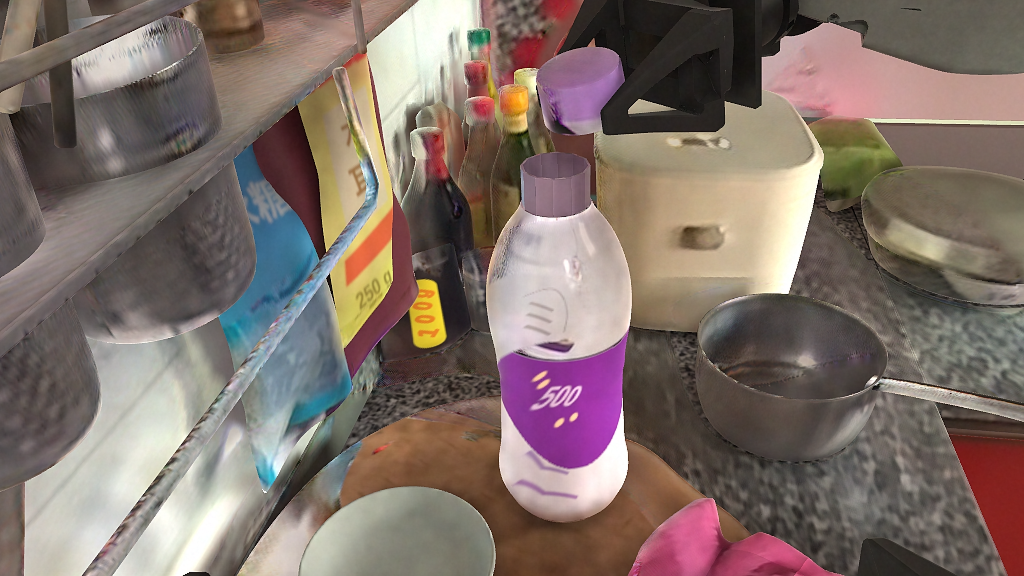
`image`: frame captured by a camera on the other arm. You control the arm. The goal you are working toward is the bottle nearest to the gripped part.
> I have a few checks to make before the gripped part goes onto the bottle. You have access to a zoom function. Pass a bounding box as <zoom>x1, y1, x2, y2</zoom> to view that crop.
<zoom>490, 0, 750, 260</zoom>
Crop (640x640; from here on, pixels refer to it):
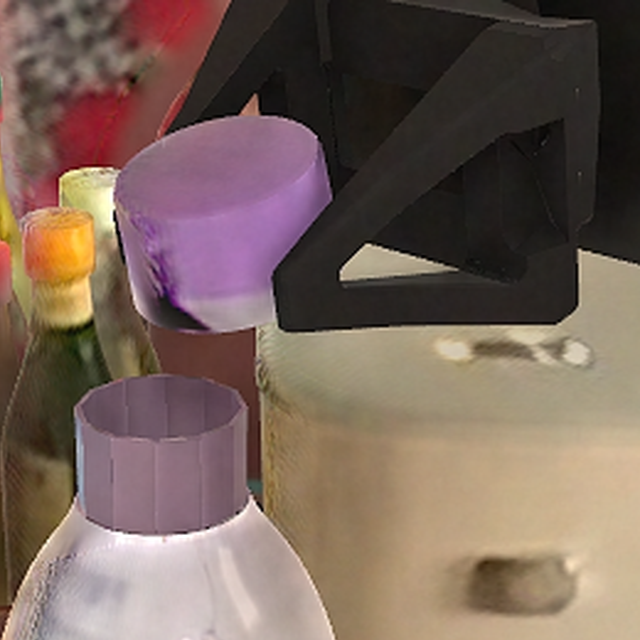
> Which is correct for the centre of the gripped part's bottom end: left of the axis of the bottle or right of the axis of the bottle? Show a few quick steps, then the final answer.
Leading end at (238, 275), bottle at (160, 406)
Gap along the axis ≈ 40.6 mm
Pushed straight on, it lands at (237, 440)
Its miss has a component of 76.7 px right
Scale that way ≈ 4.13 px/mm
Offset = 76.7 / 4.13 = 18.6 mm
Answer: right
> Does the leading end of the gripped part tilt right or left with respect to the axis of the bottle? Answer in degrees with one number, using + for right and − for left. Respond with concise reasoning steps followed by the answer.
Leading end at (238, 275)
20 mm back along its center line: (221, 196)
If it were straight, that would be at (239, 188)
The difference has a component of 17.5 px left
At about 4.54 px/mm, that's 17.5 / 4.54 = 3.9 mm
Its rear end leans asin(3.9 / 20) = 11° that way, so its leading end points right
Answer: +11
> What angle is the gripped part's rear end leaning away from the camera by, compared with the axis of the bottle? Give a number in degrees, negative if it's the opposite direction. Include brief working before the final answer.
If it were straight, the gripped part would be seen about 71° from end-on
It's seen about 61° from end-on
Its rear end leans 71 - 61 = 10° towards the camera, so its leading end points away from the camera
Answer: -10
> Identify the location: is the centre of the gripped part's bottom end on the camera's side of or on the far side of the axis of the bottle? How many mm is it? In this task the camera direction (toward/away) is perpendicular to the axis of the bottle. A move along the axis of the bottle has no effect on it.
20.8 mm to the camera's side
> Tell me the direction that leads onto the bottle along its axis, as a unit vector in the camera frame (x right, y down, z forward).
[0.04, 0.85, 0.53]
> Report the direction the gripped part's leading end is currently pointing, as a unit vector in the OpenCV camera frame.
[0.25, 0.73, 0.64]
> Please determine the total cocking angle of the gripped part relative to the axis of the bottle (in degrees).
15
